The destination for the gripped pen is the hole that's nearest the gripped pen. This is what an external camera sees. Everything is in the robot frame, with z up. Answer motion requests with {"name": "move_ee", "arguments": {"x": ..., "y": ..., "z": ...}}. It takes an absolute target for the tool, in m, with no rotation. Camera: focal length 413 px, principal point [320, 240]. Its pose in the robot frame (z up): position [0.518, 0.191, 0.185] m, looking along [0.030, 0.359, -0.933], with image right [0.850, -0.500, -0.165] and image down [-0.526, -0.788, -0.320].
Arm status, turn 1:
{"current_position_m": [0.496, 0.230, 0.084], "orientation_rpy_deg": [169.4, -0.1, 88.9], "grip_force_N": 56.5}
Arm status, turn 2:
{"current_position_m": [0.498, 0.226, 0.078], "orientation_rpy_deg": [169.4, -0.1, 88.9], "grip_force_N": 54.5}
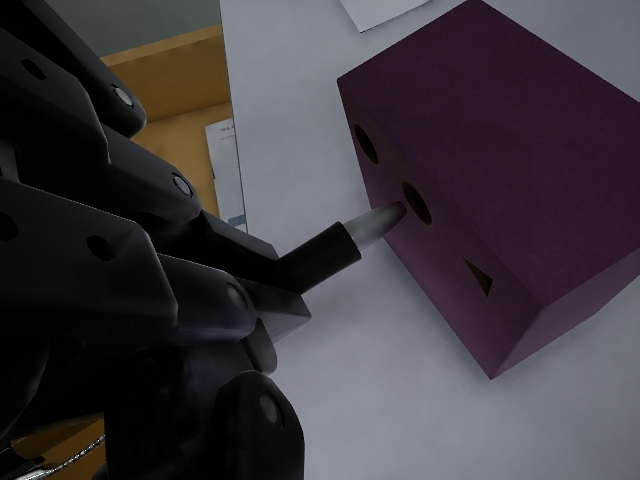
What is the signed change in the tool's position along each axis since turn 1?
[0.002, -0.004, -0.006]
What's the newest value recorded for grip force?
54.5 N
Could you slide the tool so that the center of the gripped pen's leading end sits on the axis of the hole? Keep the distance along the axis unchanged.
{"name": "move_ee", "arguments": {"x": 0.498, "y": 0.226, "z": 0.074}}
